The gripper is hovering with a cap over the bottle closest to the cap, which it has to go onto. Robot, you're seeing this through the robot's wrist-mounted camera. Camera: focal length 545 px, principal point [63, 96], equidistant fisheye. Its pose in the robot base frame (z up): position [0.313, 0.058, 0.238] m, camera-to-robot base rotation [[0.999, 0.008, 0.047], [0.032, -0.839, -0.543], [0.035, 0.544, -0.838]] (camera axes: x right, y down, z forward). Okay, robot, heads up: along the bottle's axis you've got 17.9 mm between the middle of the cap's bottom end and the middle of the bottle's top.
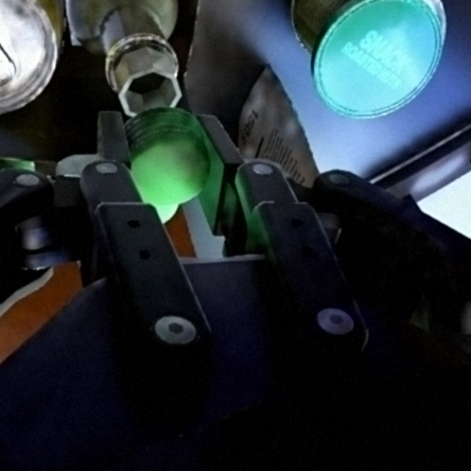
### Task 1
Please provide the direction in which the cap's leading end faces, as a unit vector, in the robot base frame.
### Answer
[0.05, 0.01, -1.00]
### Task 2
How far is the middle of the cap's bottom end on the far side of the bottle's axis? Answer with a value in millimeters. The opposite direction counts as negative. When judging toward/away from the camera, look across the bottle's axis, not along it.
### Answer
4
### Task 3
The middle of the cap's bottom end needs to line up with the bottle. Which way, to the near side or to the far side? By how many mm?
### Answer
near side, 4 mm
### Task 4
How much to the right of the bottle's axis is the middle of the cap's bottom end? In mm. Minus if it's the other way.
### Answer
-1
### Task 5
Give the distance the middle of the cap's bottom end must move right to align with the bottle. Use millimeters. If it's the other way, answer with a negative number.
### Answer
1
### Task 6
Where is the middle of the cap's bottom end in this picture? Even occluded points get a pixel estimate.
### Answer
[159, 138]
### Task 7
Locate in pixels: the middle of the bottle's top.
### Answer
[150, 96]
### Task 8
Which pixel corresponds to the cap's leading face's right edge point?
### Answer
[200, 127]
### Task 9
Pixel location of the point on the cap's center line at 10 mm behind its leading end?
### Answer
[164, 160]
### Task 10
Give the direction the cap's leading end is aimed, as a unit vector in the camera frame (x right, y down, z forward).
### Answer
[0.02, -0.55, 0.84]
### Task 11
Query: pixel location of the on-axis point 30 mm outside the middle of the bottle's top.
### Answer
[167, 154]
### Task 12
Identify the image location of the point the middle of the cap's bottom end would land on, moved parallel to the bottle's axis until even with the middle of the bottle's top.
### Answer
[150, 105]
